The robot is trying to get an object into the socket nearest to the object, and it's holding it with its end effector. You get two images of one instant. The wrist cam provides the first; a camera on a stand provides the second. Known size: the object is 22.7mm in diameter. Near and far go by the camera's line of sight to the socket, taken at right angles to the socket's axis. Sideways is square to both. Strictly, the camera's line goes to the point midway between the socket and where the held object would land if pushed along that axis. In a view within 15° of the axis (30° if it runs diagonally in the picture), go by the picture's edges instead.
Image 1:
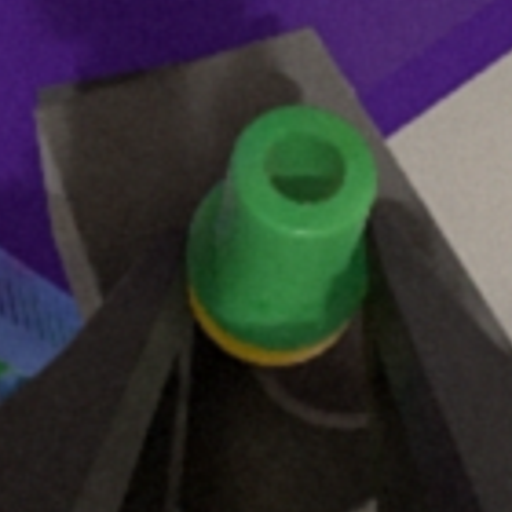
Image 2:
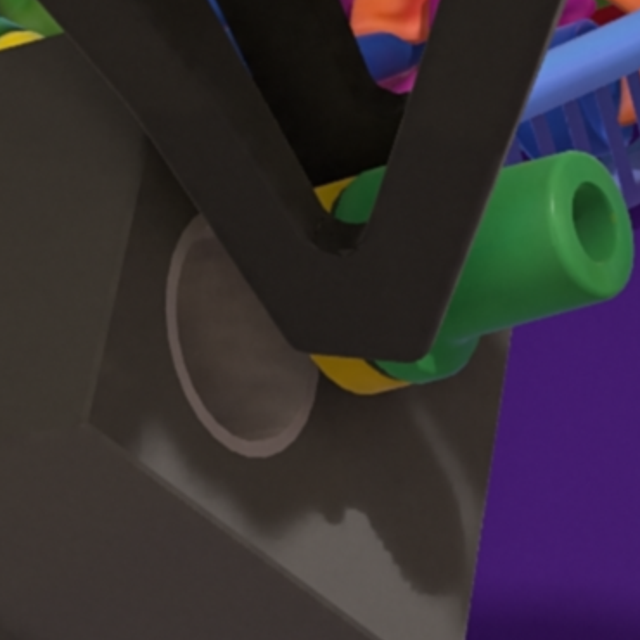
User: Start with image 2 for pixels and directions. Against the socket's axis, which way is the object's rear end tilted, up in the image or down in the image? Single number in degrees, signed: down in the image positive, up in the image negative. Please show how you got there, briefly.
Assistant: Leading end at (345, 290)
30 mm back along its center line: (585, 225)
If it were straight, that would be at (592, 243)
The difference has a component of 18.8 px up in the image
At about 10.05 px/mm, that's 18.8 / 10.05 = 1.9 mm
Its rear end leans asin(1.9 / 30) = 4° that way, so its leading end points down in the image
Answer: -4

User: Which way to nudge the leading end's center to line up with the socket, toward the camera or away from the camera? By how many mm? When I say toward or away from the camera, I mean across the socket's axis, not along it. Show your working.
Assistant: Image 2: leading end at (345, 290), socket at (245, 330)
Image 1: leading end at (272, 276), socket at (336, 322)
Let g be the gap along the axis, d the offset away from image 2's camera, and s the offset downward in image 2
s ≈ -2.1 mm
In image 2 it looks 11.1 mm out along the axis: 0.82 g + 0.58 d = 11.1
In image 1 it looks -9.9 mm across the axis (right is positive): -1.0 d + 0.06 s = -9.9
Solving: g = 6.6 mm, d = 9.8 mm
Answer: 9.8 mm toward

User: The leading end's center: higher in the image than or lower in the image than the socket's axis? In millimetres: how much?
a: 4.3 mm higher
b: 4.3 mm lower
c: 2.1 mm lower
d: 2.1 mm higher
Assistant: d

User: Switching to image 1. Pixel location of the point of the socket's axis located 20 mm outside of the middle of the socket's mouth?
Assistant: (365, 257)

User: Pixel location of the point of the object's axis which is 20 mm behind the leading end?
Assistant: (291, 212)

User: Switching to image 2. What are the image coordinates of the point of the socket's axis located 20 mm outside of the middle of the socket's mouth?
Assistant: (405, 300)

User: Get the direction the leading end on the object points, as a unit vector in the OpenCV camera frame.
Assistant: [-0.78, 0.19, 0.59]

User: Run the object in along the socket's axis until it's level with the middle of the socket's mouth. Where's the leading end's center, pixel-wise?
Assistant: (293, 300)

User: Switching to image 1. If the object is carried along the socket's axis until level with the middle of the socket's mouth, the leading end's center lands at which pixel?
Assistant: (266, 297)

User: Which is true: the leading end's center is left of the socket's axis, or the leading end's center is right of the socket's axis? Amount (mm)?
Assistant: 10.0 mm left
